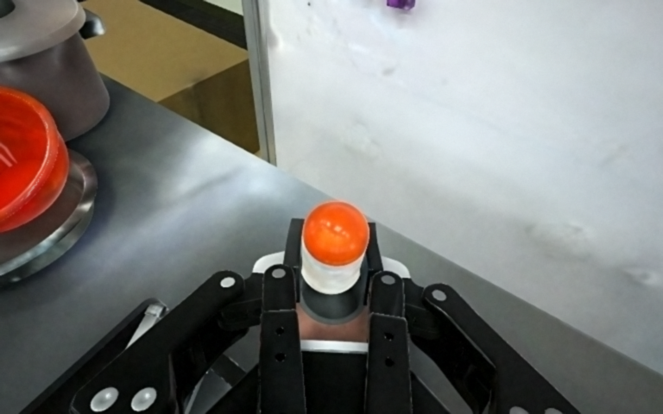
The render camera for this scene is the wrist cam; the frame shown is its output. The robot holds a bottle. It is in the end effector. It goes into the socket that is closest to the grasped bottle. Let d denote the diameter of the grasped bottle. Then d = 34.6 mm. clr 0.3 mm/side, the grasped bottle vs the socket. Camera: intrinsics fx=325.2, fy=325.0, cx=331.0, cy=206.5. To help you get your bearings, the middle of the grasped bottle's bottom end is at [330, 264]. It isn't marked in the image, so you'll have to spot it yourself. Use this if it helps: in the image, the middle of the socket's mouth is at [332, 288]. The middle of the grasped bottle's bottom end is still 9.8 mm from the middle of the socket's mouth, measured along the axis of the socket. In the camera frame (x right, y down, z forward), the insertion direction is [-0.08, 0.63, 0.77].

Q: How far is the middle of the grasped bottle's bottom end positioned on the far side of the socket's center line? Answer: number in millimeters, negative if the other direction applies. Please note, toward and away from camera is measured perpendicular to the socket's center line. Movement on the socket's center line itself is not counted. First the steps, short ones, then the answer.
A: Bottom at [330, 264], socket at [332, 288]
Gap along the axis ≈ 9.8 mm
Pushed straight in, it lands at [329, 272]
Its miss has a component of 15.2 px further from the camera
Scale that way ≈ 1.57 px/mm
Offset = 15.2 / 1.57 = 9.7 mm
Final answer: 9.7
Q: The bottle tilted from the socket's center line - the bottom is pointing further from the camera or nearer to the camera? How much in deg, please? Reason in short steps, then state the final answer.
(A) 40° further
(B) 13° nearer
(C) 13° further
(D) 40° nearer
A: If it were straight, the bottle would be seen about 30° from end-on
It's seen about 17° from end-on
Its top leans 30 - 17 = 13° nearer to the camera, so its bottom points further from the camera
Final answer: C
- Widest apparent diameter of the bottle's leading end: 60 px
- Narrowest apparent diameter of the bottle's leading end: 58 px
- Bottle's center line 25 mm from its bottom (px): [333, 249]
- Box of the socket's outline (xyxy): [301, 261, 363, 319]
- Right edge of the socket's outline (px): [363, 294]
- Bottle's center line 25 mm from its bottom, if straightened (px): [334, 239]
